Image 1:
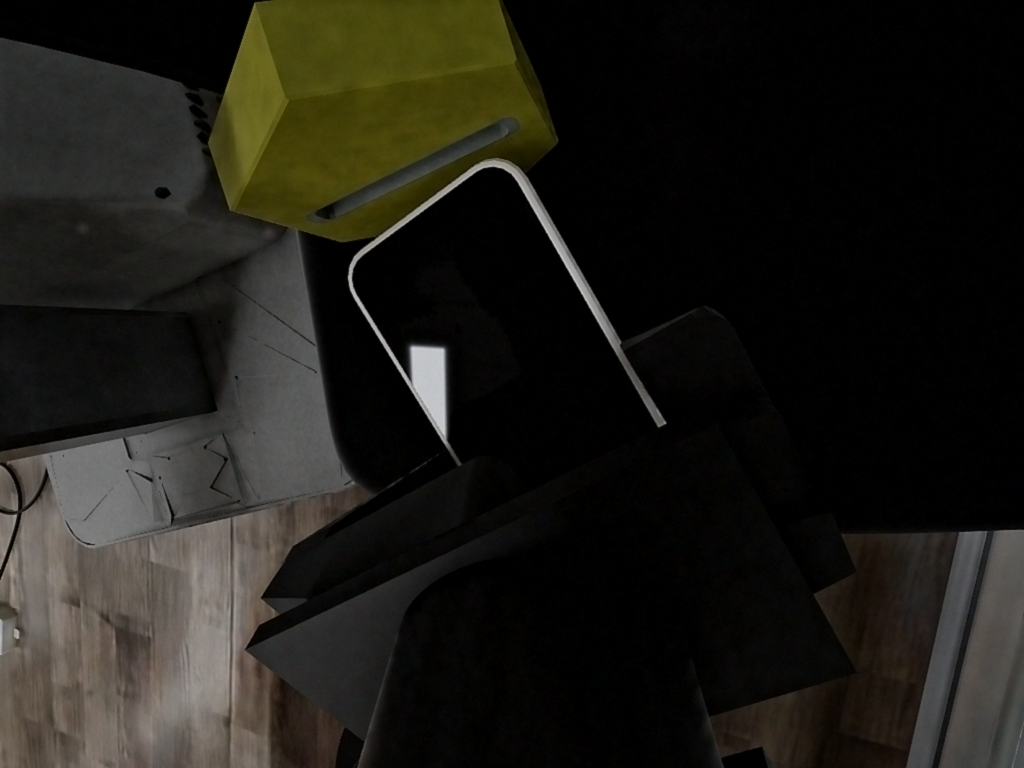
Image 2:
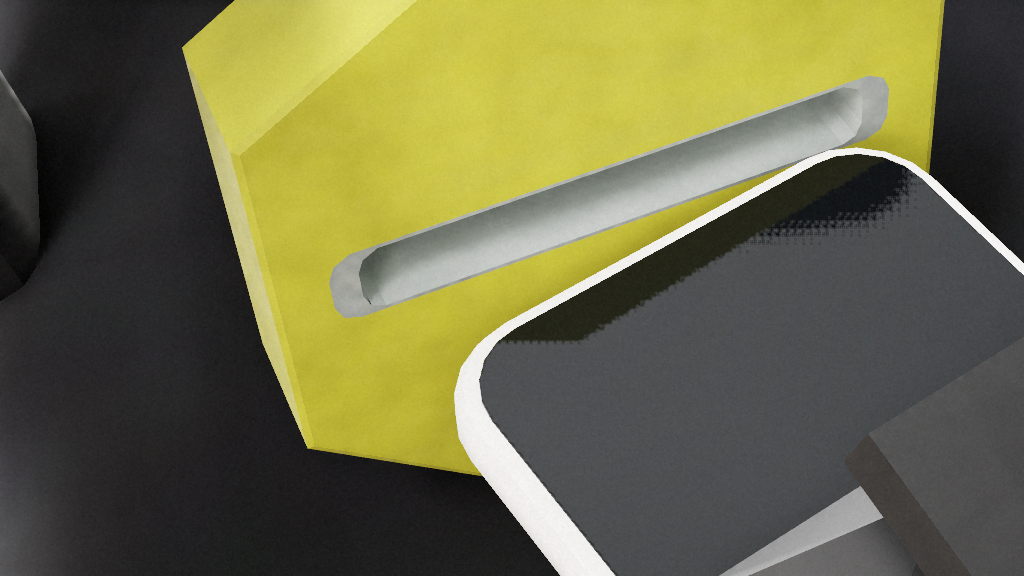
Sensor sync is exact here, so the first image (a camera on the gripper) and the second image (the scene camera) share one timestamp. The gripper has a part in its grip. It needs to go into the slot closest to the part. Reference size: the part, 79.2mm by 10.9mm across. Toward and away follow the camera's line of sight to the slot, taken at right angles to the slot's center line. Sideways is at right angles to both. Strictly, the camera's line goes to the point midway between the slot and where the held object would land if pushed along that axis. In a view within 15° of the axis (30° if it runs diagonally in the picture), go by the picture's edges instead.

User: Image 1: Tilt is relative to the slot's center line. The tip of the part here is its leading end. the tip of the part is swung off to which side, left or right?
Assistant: left
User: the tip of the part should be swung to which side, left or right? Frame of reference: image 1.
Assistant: right
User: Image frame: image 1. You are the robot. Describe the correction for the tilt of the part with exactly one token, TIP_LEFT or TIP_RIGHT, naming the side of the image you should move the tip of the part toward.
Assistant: TIP_RIGHT
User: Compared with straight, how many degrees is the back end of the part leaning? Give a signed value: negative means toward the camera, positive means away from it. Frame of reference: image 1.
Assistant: +3°
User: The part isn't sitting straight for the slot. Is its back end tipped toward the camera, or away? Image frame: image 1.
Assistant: Away
